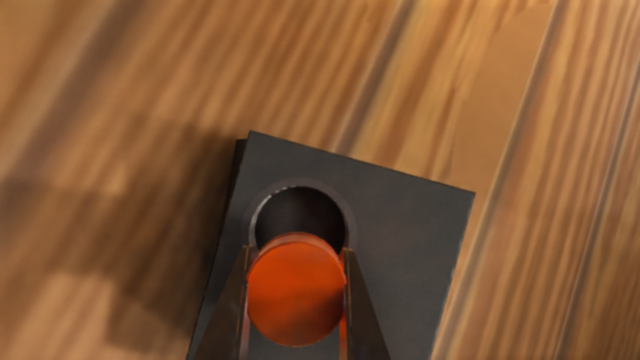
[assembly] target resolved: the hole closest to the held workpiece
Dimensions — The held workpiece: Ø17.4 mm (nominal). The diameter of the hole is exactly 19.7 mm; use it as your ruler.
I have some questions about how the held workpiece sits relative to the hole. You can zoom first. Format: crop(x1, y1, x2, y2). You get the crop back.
crop(180, 80, 460, 360)
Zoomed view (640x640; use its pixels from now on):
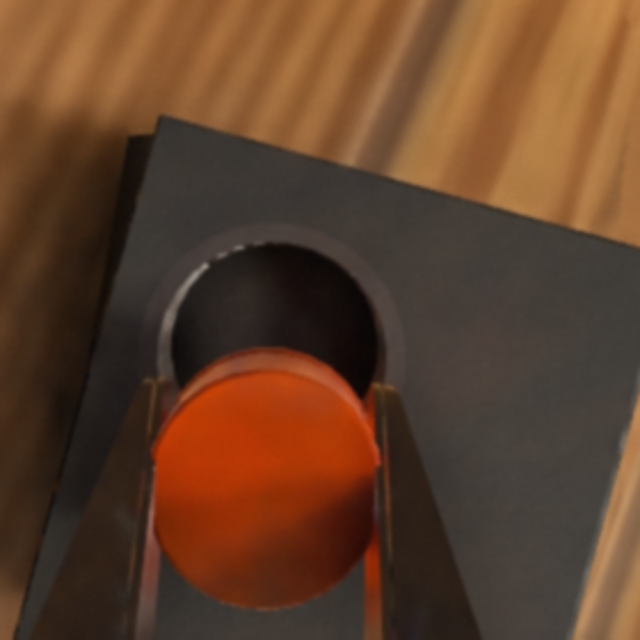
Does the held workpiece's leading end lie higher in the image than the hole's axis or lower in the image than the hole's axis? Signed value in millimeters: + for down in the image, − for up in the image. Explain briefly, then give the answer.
Leading end at (267, 452), hole at (272, 356)
Gap along the axis ≈ 5.3 mm
Pushed straight in, it lands at (268, 444)
Its miss has a component of 88.1 px down in the image
Scale that way ≈ 11.63 px/mm
Offset = 88.1 / 11.63 = 7.6 mm
Final answer: +7.6
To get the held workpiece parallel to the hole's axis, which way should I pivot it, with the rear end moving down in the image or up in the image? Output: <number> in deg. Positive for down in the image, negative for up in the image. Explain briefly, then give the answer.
Leading end at (267, 452)
20 mm back along its center line: (265, 482)
If it were straight, that would be at (262, 490)
The difference has a component of 7.5 px up in the image
At about 14.36 px/mm, that's 7.5 / 14.36 = 0.5 mm
Its rear end leans asin(0.5 / 20) = 1° that way, so its leading end points down in the image
Final answer: +1
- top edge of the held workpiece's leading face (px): (267, 346)
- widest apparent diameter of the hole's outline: 230 px
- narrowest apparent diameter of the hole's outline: 227 px
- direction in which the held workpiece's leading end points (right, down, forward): [-0.03, 0.04, 1.00]
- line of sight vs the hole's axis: 4°
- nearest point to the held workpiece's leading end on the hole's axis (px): (270, 361)
